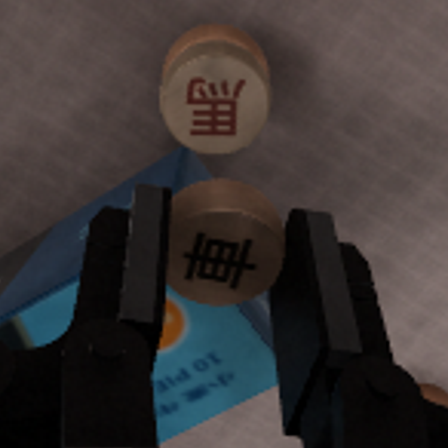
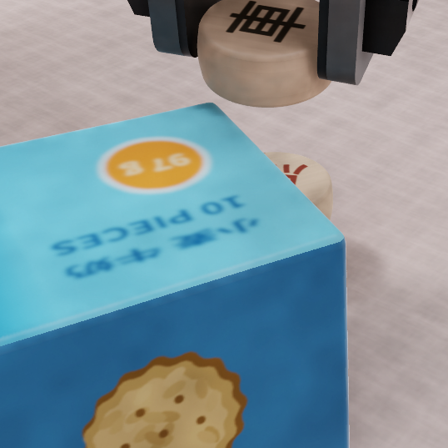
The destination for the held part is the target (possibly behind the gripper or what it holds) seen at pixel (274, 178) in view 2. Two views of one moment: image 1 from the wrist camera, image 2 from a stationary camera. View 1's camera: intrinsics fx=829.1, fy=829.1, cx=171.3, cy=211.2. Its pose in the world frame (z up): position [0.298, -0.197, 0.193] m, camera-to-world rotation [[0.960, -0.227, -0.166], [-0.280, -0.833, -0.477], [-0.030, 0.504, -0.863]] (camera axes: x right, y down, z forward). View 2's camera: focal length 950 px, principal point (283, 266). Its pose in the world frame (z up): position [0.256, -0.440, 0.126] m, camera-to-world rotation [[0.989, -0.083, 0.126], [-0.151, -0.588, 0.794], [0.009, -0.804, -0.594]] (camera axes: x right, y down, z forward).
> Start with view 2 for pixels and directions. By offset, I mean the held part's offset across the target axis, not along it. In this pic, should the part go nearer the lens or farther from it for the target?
Farther

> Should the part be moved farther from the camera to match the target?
Yes

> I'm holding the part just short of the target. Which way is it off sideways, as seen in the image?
Left.

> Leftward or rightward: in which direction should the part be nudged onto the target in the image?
Rightward

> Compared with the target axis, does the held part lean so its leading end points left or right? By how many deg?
Right, 1°

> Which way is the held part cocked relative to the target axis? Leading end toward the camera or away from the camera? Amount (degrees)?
Away, 6°

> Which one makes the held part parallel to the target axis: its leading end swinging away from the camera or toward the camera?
Toward
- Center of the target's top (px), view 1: (215, 107)
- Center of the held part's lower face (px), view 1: (219, 227)
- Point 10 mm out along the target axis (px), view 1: (216, 125)
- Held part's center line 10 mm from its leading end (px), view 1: (220, 259)
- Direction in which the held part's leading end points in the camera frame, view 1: [0.03, -0.60, 0.80]
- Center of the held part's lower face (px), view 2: (268, 72)
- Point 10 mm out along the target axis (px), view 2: (274, 136)
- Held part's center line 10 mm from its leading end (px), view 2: (267, 23)
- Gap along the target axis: 30 mm
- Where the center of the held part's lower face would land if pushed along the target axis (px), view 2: (268, 211)
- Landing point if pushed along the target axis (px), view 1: (216, 159)

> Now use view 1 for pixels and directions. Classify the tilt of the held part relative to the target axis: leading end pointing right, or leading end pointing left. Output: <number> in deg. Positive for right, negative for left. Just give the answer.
0

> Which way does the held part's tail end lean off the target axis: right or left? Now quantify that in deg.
0°
